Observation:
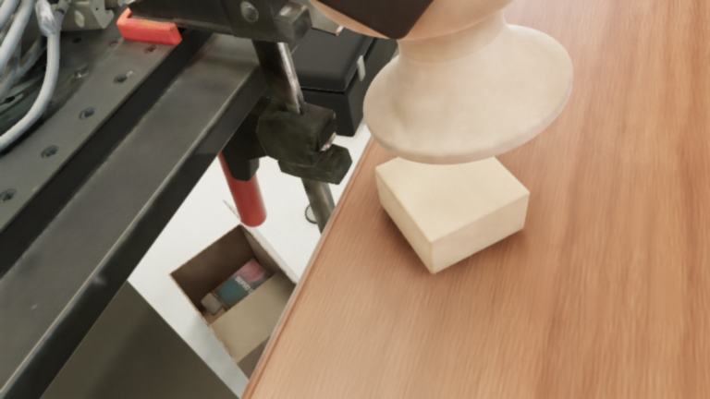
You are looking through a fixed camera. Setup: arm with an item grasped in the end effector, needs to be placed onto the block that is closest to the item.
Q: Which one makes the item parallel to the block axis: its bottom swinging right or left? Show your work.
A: Bottom at (463, 96)
20 mm back along its center line: (444, 8)
If it were straight, that would be at (465, 7)
The difference has a component of 21.5 px left
At about 5.73 px/mm, that's 21.5 / 5.73 = 3.8 mm
Its rear end leans asin(3.8 / 20) = 11° that way, so its bottom points right
Answer: left

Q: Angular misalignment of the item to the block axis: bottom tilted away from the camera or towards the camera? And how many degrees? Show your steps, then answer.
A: If it were straight, the item would be seen about 51° from end-on
It's seen about 54° from end-on
Its rear end leans 54 - 51 = 3° away from the camera, so its bottom points towards the camera
Answer: towards, 3°

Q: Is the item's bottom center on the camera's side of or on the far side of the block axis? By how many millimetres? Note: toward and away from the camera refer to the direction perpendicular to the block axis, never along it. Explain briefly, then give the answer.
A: Bottom at (463, 96), block at (448, 178)
Gap along the axis ≈ 29.7 mm
Pushed straight on, it lands at (461, 190)
Its miss has a component of 12.2 px towards the camera
Scale that way ≈ 2.95 px/mm
Offset = 12.2 / 2.95 = 4.1 mm
Answer: camera's side, 4.1 mm

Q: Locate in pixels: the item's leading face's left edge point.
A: (368, 113)

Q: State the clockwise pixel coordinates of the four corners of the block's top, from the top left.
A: (372, 166), (463, 125), (532, 191), (429, 242)

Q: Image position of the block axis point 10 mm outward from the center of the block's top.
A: (448, 150)
